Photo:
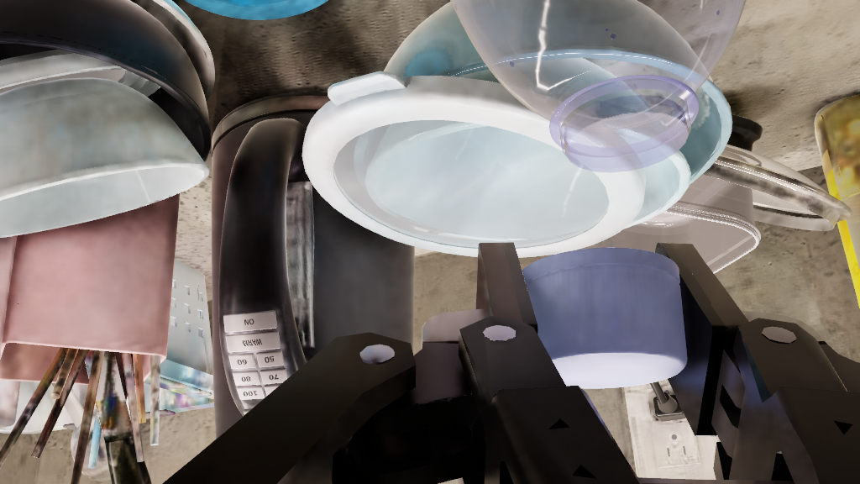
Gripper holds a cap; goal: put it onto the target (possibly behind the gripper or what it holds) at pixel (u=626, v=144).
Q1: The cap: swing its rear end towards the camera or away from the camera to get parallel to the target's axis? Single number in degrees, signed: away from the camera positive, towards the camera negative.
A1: 0

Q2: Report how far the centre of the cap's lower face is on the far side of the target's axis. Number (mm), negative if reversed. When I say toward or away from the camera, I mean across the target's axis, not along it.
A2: -5.4

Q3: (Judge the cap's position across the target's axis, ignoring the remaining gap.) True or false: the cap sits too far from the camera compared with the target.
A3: False

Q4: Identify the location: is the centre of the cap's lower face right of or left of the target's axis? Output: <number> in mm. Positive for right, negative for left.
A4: -9.5

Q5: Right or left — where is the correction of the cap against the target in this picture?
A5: Right

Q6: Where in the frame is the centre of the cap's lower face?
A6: (596,276)

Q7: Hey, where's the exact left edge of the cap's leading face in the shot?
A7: (517,283)

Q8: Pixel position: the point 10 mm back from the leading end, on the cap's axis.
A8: (600,327)

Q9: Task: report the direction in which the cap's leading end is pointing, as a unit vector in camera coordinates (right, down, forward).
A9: [0.00, -0.93, 0.38]

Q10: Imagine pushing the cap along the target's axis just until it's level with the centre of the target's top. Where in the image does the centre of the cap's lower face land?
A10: (577,140)
